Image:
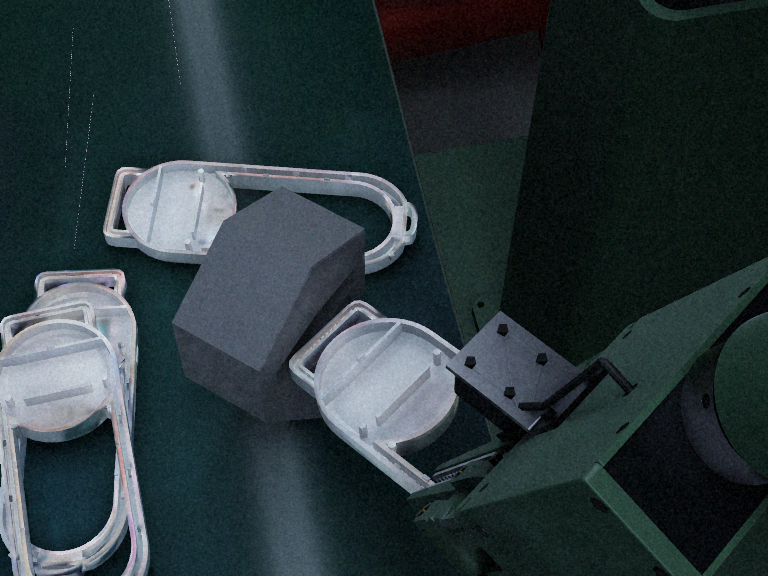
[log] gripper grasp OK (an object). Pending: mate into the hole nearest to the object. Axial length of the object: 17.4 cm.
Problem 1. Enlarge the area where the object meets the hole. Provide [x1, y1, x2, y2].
[200, 180, 580, 560]
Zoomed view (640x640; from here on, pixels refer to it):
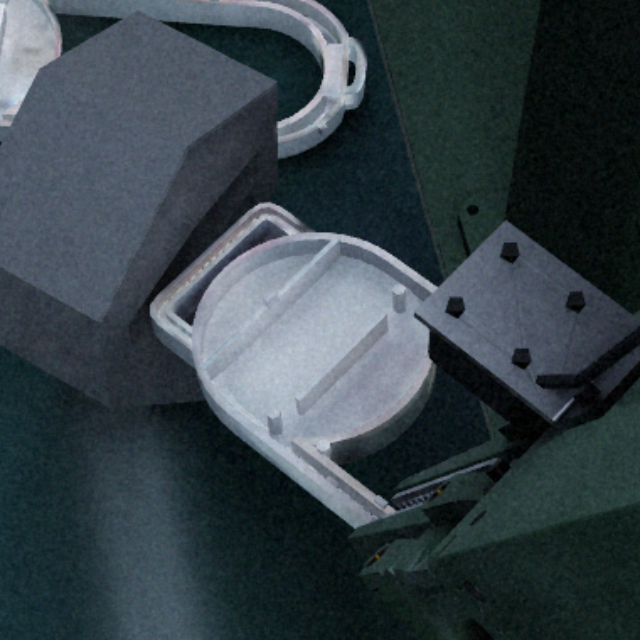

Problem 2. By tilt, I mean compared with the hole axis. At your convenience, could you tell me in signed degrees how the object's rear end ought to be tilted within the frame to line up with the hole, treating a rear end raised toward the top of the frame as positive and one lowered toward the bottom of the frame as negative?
+7°

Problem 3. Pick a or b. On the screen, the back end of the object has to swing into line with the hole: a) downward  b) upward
b

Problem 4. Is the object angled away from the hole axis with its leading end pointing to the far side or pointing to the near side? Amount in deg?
Far side, 10 degrees

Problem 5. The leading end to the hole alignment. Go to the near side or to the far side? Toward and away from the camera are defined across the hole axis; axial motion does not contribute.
Far side

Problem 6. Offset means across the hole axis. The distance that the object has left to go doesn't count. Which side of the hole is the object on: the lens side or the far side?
the lens side
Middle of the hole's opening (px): (195, 246)
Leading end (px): (205, 262)
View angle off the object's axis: 63 degrees
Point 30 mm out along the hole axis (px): (289, 297)
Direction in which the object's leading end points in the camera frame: [-0.74, -0.52, 0.43]
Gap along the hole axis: 6.4 mm
